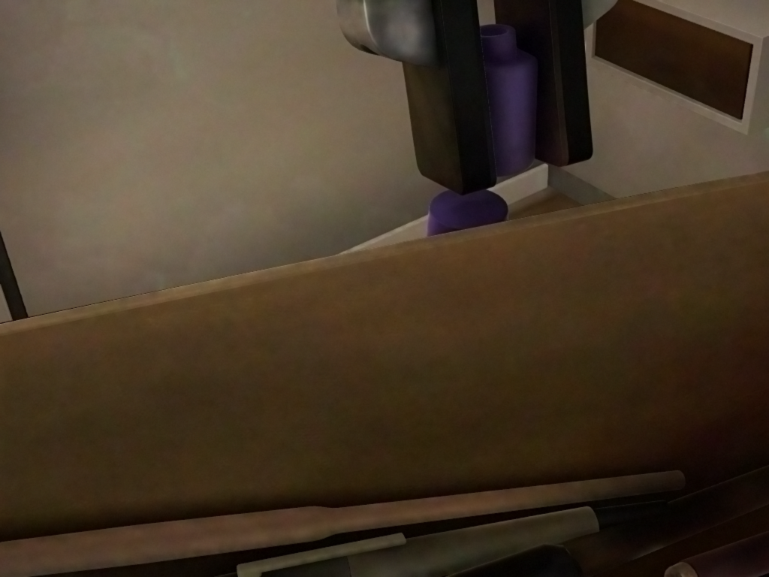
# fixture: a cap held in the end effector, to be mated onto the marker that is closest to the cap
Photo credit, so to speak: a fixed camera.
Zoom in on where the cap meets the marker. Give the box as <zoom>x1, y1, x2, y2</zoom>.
<zoom>370, 0, 720, 350</zoom>
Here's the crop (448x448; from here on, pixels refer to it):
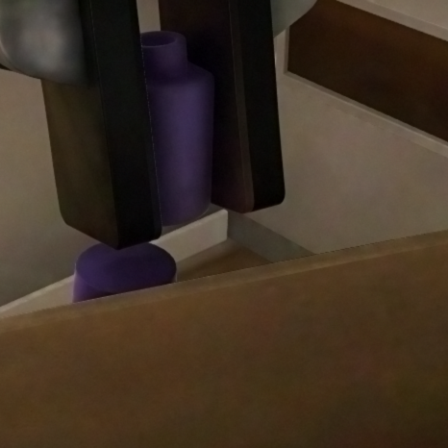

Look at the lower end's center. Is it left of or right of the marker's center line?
Right

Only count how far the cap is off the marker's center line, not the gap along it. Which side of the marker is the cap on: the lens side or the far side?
the far side

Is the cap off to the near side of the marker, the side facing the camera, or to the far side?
far

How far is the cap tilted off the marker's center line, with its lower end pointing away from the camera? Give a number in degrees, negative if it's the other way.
-6.9

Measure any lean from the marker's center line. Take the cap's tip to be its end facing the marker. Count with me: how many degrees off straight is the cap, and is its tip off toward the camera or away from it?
6.9 degrees, toward the camera.

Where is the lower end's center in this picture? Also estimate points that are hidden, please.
(159, 207)

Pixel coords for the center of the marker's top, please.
(125, 265)

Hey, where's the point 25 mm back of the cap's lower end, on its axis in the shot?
(153, 46)

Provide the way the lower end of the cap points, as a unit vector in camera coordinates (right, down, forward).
[0.09, 0.86, 0.50]

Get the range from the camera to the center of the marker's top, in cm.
20.2 cm

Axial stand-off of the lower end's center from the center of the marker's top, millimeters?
7.4 mm

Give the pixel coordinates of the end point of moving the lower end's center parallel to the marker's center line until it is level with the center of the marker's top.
(156, 248)

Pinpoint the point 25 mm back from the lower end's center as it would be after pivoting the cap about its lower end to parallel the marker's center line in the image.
(167, 53)
